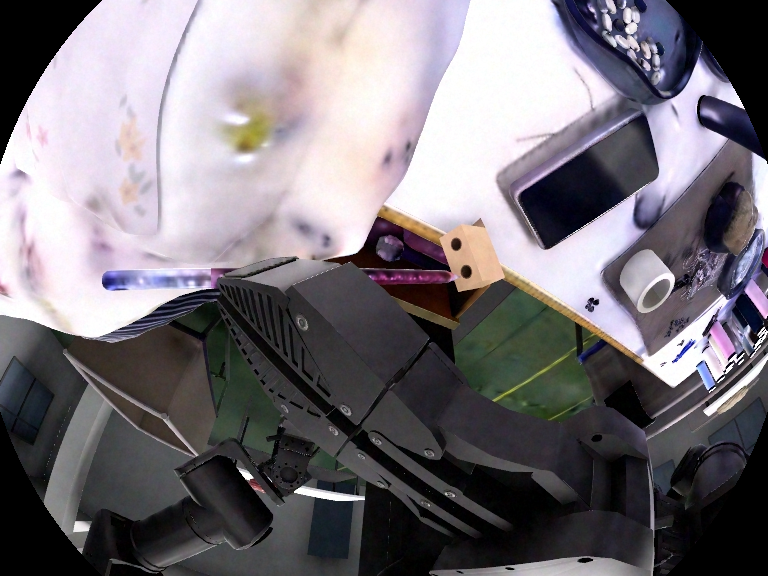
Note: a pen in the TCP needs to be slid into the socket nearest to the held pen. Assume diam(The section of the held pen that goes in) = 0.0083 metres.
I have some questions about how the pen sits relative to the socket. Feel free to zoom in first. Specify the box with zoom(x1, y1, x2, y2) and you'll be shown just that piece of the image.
zoom(400, 240, 500, 340)
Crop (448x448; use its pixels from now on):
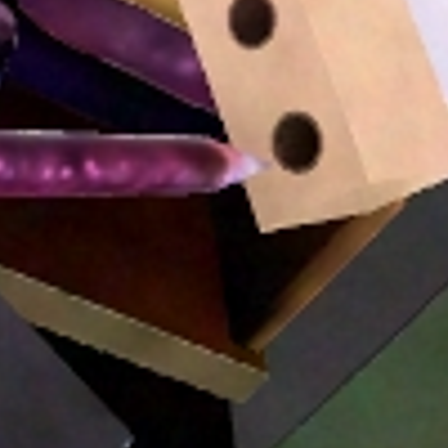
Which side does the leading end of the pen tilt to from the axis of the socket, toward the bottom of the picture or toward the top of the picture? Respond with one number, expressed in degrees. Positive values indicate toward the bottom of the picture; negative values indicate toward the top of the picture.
4.2
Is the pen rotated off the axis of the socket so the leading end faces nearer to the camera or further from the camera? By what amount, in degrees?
4.3 degrees nearer
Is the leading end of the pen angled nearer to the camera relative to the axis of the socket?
Yes
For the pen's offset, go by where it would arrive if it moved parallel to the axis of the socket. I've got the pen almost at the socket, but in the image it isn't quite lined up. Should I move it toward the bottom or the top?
top
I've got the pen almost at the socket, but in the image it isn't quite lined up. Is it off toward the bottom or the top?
bottom
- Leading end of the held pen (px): [269, 165]
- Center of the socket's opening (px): [296, 142]
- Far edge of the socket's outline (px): [275, 144]
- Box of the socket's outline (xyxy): [275, 116, 319, 169]
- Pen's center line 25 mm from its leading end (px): [157, 164]
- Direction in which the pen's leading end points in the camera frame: [0.82, -0.02, 0.57]
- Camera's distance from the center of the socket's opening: 20.6 cm
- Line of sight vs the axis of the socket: 33.6 degrees
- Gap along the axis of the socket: 11.3 mm
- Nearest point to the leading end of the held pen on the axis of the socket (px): [257, 146]
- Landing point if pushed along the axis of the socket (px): [308, 161]
